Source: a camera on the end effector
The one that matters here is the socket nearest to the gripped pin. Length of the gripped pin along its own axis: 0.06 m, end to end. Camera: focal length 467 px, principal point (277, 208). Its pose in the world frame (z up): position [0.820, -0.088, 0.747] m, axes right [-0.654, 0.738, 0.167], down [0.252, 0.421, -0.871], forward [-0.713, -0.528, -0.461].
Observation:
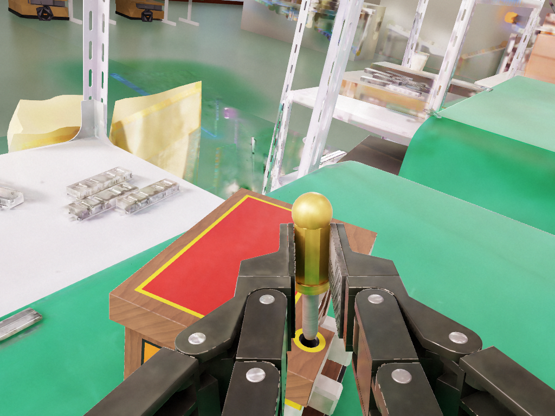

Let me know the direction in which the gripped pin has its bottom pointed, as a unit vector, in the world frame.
[-0.07, 0.18, -0.98]
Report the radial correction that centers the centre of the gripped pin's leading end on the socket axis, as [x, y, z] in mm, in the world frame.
[-1.6, -0.8, 0.0]
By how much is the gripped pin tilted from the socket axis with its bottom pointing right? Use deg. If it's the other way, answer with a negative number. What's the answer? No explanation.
11.0
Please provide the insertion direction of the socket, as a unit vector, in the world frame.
[0.00, 0.00, -1.00]
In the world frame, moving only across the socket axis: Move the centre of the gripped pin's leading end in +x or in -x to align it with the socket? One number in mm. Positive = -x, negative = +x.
2
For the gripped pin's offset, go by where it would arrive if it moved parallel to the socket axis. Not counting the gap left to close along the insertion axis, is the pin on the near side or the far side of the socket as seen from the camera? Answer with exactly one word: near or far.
near
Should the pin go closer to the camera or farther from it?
Farther
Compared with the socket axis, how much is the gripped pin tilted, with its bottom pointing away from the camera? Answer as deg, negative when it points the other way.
-1.0
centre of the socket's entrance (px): (309, 339)
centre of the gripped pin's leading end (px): (310, 337)
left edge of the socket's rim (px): (300, 337)
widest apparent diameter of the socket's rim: 19 px
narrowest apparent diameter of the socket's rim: 13 px
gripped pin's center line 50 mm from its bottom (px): (311, 220)
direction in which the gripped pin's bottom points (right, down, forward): [0.02, 0.91, 0.41]
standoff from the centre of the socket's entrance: 3 mm
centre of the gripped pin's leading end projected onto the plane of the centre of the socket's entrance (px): (308, 342)
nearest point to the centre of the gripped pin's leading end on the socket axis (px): (310, 334)
